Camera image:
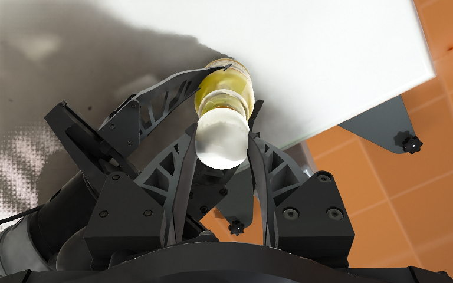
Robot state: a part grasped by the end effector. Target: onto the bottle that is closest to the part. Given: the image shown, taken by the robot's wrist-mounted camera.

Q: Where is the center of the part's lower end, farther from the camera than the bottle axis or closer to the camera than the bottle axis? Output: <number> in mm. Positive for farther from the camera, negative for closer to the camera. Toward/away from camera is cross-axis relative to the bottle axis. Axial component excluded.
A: 3
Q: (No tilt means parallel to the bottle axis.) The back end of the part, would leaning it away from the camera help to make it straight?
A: No
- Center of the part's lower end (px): (222, 132)
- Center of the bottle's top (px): (222, 122)
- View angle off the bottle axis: 24°
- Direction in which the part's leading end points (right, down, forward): [0.00, -0.50, 0.86]
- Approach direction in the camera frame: [0.01, -0.45, 0.89]
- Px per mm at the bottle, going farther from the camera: 1.5
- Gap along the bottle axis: 7 mm
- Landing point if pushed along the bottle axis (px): (222, 127)
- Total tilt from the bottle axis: 4°
